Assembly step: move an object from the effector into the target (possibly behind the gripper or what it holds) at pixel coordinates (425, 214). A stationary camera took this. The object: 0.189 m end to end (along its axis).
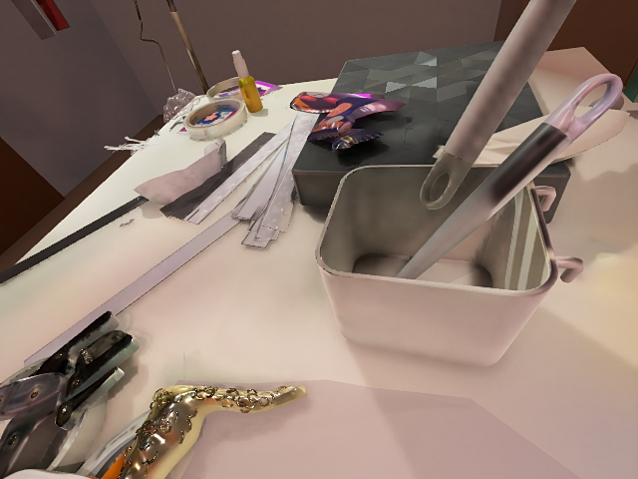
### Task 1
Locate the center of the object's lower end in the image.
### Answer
[426, 207]

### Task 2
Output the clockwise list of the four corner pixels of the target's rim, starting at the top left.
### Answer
[348, 167], [523, 166], [559, 295], [313, 268]

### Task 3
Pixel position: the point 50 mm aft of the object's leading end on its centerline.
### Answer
[496, 92]

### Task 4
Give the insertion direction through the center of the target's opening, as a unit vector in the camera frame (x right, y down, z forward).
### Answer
[0.19, 0.66, 0.72]

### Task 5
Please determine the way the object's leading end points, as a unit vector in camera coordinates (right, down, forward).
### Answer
[-0.35, 0.81, 0.47]

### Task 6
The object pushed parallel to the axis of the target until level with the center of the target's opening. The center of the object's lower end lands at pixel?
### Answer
[426, 212]

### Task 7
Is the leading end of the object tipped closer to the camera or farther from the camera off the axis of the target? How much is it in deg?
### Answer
Closer, 27°

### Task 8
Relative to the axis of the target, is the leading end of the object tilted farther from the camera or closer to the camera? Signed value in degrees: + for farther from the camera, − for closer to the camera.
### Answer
-27

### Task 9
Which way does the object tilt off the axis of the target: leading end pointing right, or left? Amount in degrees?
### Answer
Left, 24°

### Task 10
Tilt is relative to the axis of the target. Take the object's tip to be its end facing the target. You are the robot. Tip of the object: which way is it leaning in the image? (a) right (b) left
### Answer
b
